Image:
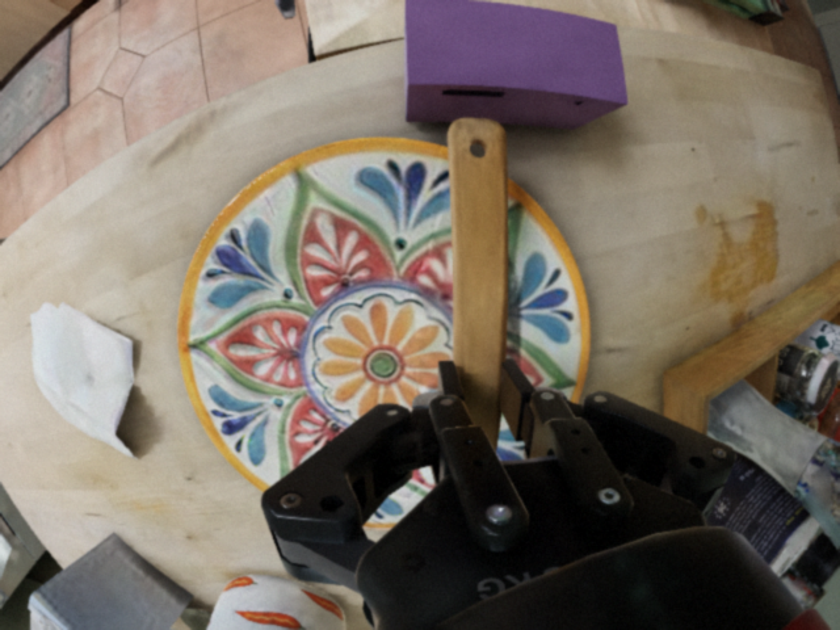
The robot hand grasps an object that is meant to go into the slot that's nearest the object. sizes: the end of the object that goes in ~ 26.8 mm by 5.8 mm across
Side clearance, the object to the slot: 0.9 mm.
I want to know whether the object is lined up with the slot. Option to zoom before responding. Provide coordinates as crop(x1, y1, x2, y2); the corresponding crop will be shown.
crop(320, 70, 590, 340)
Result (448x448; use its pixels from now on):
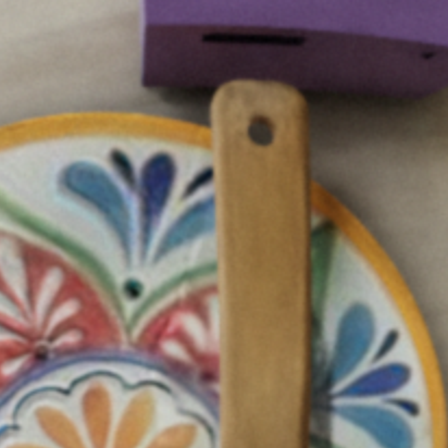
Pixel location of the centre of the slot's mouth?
(254, 39)
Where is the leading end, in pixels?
(258, 84)
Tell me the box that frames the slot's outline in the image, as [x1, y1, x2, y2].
[200, 33, 308, 46]
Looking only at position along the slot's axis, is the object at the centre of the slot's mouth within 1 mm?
no
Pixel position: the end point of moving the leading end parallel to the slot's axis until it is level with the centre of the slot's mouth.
(256, 42)
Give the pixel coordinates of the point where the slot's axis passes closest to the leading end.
(256, 81)
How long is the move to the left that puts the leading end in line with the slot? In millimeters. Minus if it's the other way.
0.4
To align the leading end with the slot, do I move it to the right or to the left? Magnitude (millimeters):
0.4 mm left
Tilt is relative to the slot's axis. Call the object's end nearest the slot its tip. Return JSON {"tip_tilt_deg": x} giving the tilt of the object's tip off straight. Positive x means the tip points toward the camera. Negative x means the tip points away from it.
{"tip_tilt_deg": -8}
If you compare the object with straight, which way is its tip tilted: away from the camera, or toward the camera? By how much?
Away from the camera, 8 degrees
